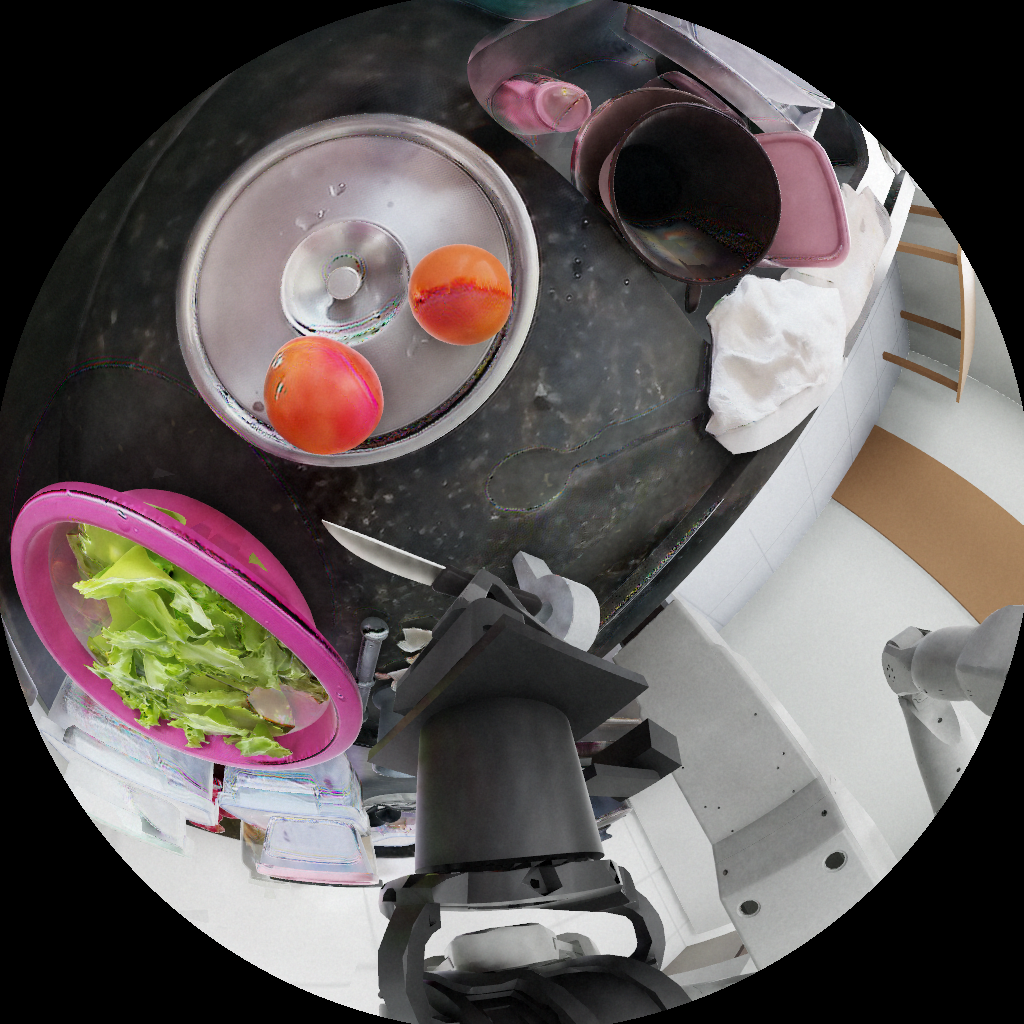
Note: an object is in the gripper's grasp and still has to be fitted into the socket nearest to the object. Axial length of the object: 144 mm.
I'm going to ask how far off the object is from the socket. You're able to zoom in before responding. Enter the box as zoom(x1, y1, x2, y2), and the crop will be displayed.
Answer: zoom(480, 550, 580, 650)
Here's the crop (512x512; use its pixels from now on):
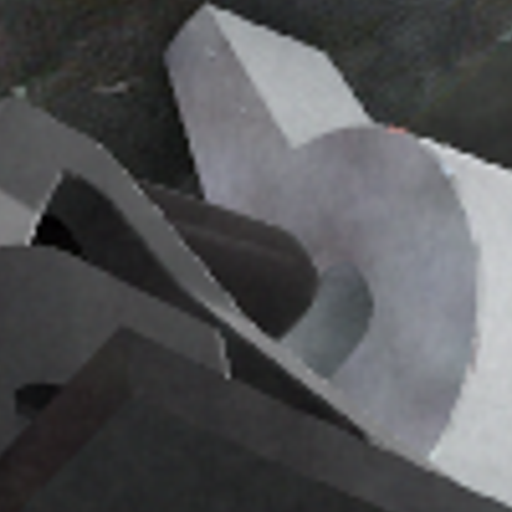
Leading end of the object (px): [293, 307]
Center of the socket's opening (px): [315, 335]
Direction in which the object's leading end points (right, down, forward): [0.74, 0.39, 0.54]
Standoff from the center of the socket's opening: 5.4 mm
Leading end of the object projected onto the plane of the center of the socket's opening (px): [324, 316]
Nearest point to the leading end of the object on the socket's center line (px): [284, 327]
